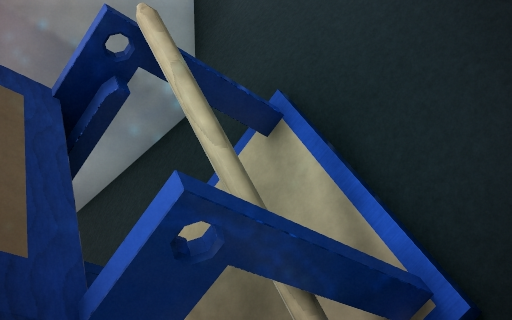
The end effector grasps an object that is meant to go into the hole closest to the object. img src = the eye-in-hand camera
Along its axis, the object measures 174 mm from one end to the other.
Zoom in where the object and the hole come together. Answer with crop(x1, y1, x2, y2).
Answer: crop(70, 0, 190, 120)
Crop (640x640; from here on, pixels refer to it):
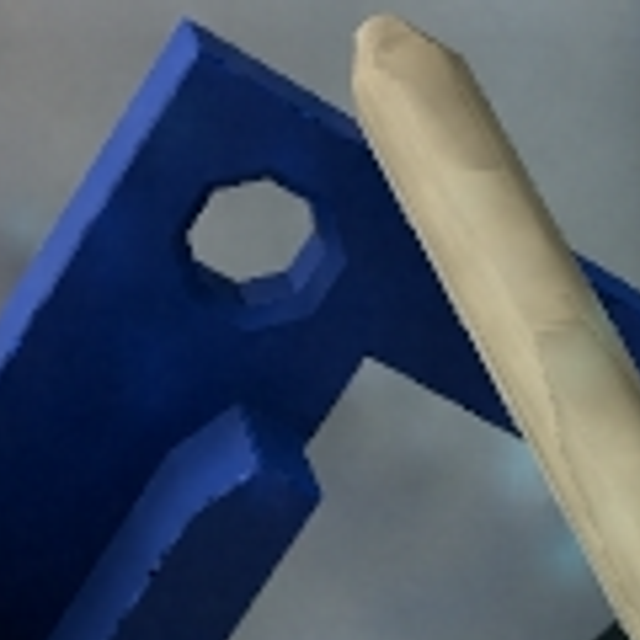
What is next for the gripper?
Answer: Tilt the object's rear end 27° nearer to the camera, pivoting on its leading end. Move the object 14.8 mm to the left and 14.1 mm further from the camera. Then push it straight in.
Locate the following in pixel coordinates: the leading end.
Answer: [379, 31]
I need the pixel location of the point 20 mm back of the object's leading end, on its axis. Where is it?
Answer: [488, 234]
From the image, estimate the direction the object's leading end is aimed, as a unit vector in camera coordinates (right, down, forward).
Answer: [-0.45, -0.80, 0.40]
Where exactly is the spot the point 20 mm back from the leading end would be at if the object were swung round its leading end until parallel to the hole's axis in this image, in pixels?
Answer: [438, 128]
